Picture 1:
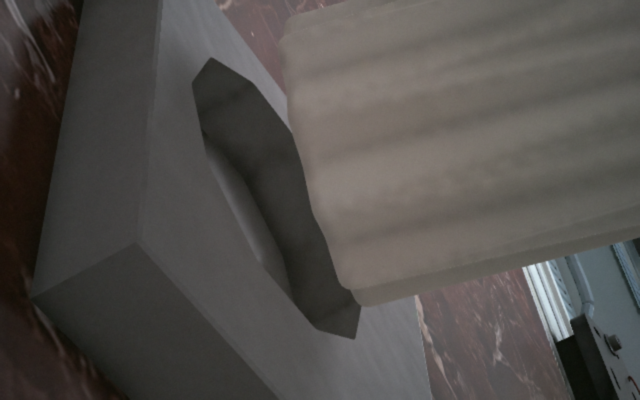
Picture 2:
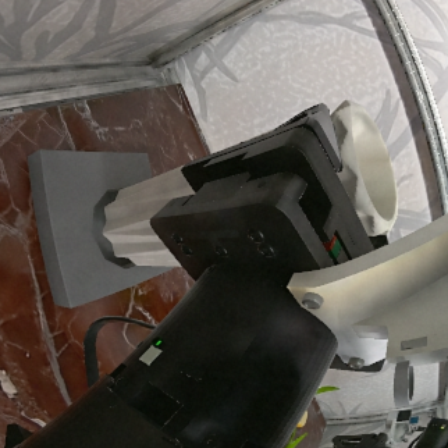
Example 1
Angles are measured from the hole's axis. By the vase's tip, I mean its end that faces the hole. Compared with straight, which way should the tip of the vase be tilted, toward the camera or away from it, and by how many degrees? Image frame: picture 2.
Toward the camera, 15°

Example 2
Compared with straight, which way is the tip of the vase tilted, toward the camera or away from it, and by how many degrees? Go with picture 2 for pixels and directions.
Away from the camera, 15°

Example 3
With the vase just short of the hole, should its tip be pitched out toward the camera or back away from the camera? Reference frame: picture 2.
Out toward the camera

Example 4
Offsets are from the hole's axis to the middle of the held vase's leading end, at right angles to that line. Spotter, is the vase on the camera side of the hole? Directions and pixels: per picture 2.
No

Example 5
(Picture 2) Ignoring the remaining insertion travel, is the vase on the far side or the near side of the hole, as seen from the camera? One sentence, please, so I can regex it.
It is on the far side.
